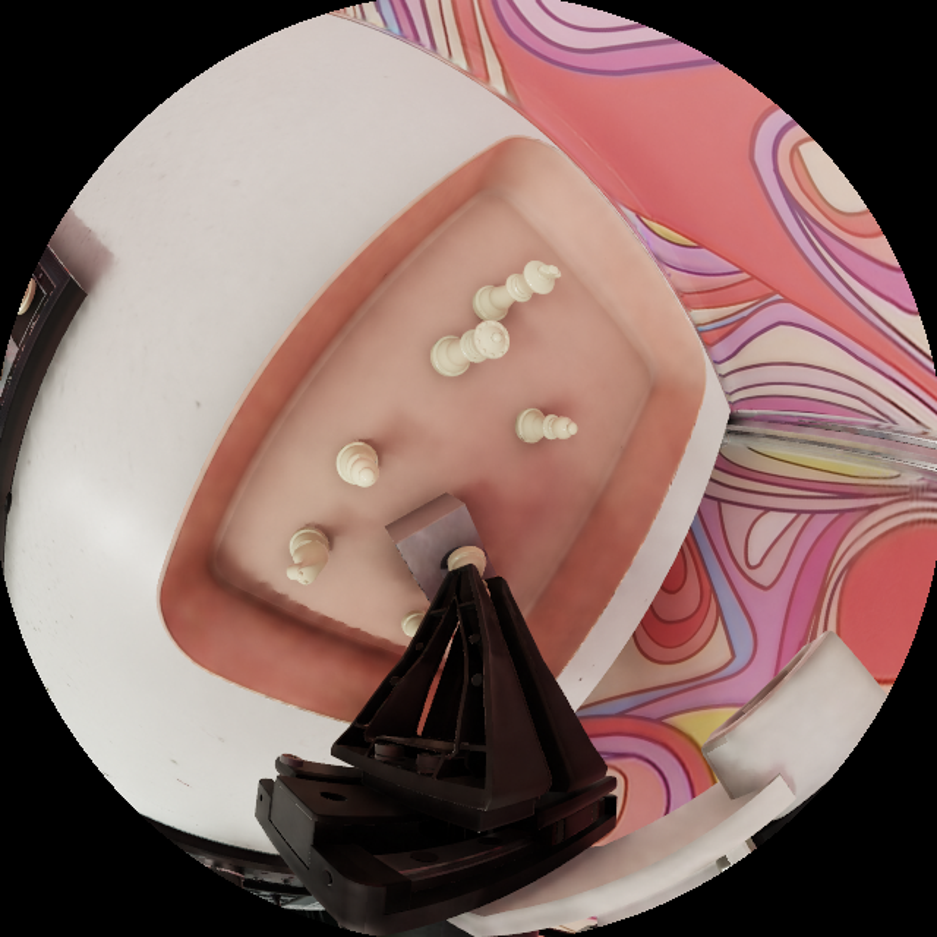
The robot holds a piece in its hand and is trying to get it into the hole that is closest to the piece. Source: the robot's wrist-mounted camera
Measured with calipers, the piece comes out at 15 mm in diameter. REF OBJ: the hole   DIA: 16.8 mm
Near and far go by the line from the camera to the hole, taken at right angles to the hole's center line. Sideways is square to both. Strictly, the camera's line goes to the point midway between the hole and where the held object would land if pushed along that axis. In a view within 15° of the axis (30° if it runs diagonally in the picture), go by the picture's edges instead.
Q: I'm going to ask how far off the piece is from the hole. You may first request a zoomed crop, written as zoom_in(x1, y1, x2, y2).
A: zoom_in(380, 480, 530, 630)
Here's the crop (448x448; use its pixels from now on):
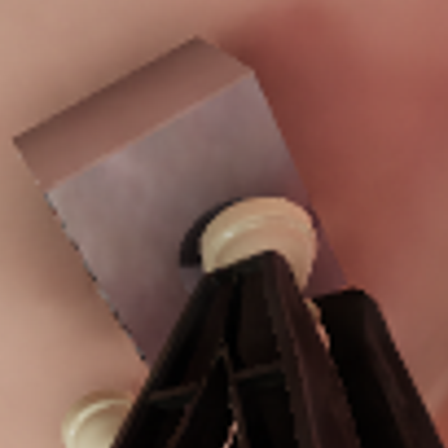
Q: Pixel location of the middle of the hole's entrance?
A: (235, 254)
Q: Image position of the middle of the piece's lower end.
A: (255, 238)
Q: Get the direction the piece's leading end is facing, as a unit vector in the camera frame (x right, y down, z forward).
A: [-0.22, -0.48, 0.85]
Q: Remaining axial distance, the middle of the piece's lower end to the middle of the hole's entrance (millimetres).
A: 5 mm
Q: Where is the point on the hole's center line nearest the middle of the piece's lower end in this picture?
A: (251, 270)
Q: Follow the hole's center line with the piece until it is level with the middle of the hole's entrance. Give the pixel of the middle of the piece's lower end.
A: (239, 223)
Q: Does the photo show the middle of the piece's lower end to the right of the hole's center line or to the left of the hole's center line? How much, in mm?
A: Right, 3 mm
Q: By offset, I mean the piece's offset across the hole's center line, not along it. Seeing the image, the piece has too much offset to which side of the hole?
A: The right
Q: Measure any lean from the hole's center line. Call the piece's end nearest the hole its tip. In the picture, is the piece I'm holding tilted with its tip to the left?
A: No
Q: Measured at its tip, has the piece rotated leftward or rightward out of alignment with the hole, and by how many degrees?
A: Rightward, 20°
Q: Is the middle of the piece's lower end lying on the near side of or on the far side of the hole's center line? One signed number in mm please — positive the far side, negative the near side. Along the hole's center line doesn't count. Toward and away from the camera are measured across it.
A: -3
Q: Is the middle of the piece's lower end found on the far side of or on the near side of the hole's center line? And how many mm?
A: Near side, 3 mm
